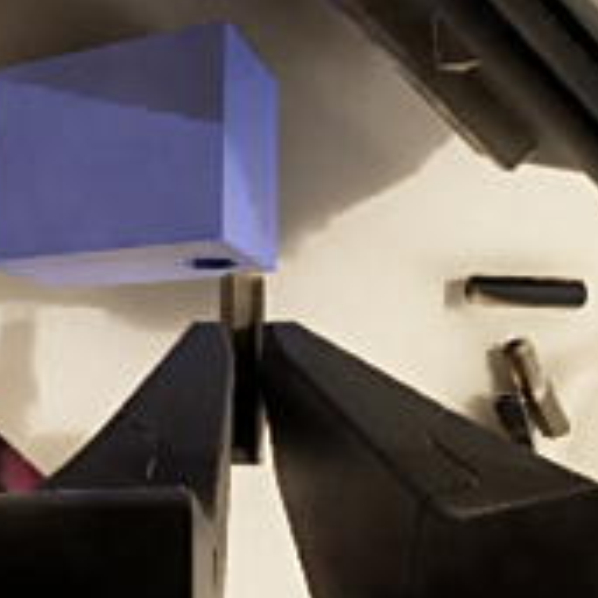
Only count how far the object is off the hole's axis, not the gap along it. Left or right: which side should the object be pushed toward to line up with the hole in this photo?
left
